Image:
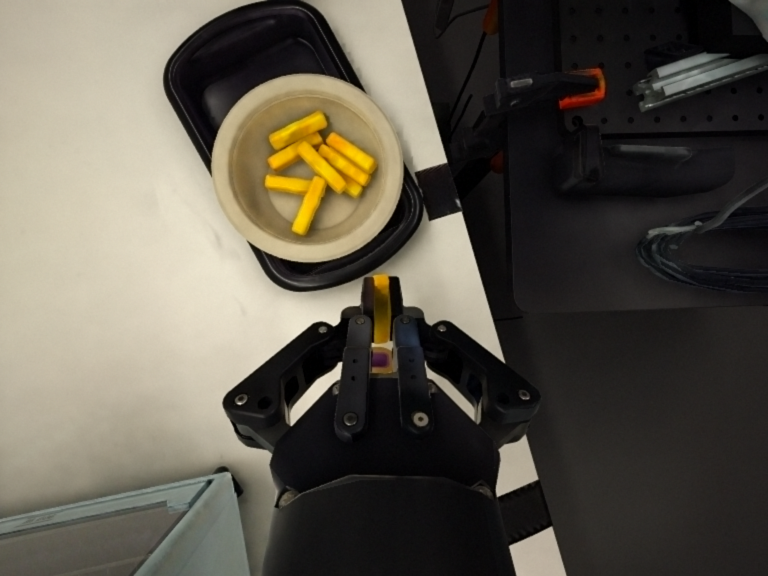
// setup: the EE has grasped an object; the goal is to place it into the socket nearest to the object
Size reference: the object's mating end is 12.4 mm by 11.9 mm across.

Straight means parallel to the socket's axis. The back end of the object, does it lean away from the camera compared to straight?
No
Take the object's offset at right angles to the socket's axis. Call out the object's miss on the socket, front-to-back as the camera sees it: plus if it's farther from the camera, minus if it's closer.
-5.1 mm
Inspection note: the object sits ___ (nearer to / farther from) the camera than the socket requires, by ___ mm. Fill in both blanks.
Nearer to, 5.1 mm
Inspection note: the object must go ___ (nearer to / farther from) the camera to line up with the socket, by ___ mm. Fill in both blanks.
Farther from, 5.1 mm
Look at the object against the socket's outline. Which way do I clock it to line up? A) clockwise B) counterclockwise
A
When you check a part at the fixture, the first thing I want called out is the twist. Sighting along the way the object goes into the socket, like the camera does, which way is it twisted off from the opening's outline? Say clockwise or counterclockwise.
counterclockwise
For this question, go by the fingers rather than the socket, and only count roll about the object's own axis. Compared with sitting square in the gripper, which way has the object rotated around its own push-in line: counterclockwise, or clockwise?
It has rotated counterclockwise, by 9 degrees.
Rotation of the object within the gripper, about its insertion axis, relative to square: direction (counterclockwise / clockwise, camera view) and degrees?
counterclockwise, 9°
